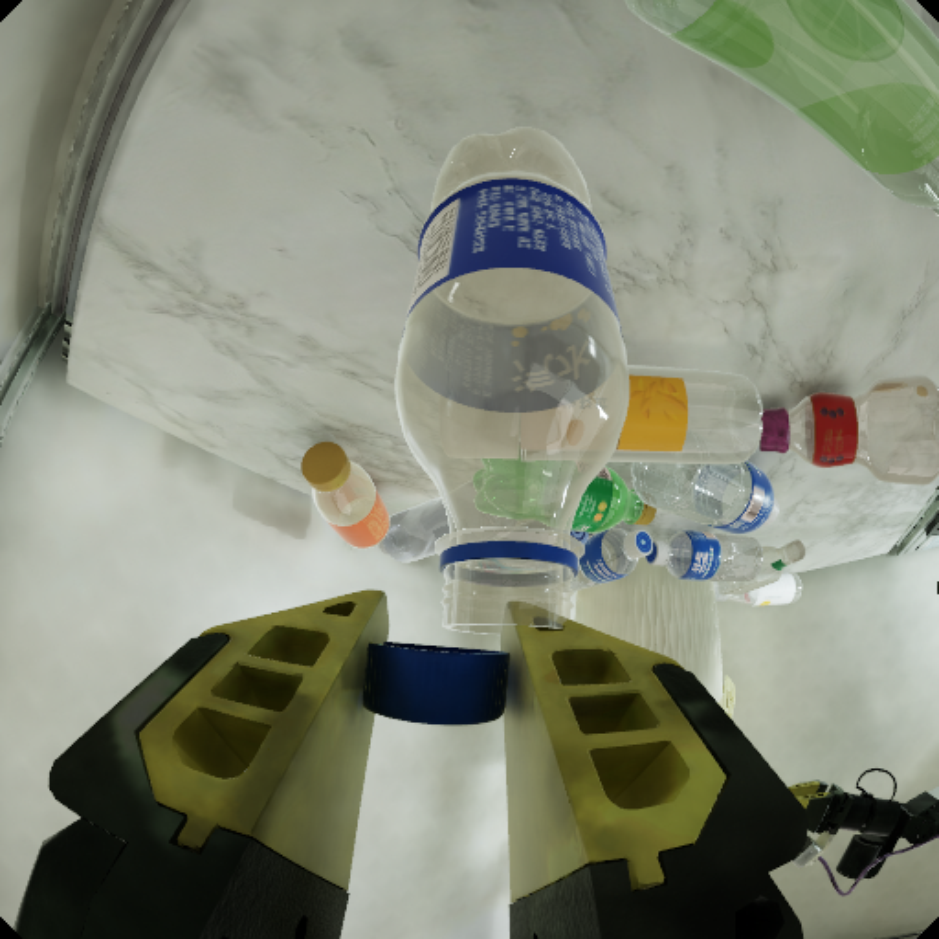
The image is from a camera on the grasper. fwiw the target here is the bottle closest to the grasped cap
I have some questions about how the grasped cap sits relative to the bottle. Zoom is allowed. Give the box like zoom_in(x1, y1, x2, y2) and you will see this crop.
zoom_in(160, 469, 630, 939)
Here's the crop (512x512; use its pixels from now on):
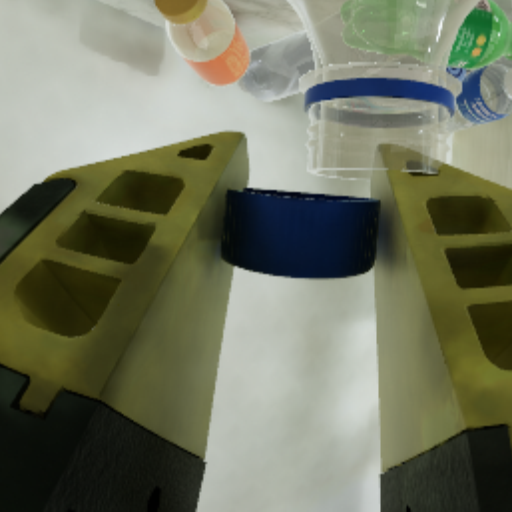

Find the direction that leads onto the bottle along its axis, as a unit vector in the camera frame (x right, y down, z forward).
[0.07, -0.90, 0.42]

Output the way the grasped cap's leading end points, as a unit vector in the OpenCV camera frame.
[0.07, -0.93, 0.36]

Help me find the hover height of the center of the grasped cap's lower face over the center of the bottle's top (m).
0.0044 m

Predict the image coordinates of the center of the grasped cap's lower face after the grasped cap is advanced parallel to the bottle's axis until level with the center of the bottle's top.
(302, 170)

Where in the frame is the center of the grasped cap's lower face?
(300, 194)

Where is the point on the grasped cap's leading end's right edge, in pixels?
(380, 200)

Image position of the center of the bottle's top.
(376, 176)

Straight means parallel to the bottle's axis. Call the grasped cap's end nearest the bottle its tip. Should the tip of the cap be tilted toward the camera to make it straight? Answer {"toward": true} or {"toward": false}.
{"toward": false}

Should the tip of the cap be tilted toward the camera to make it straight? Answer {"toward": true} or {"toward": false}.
{"toward": false}

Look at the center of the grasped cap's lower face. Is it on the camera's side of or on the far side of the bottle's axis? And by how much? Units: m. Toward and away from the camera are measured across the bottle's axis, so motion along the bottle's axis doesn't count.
Unclear from this view: probably between 0.0110 m to the camera's side and 0.0030 m to the far side. A closer look or another angle would help.
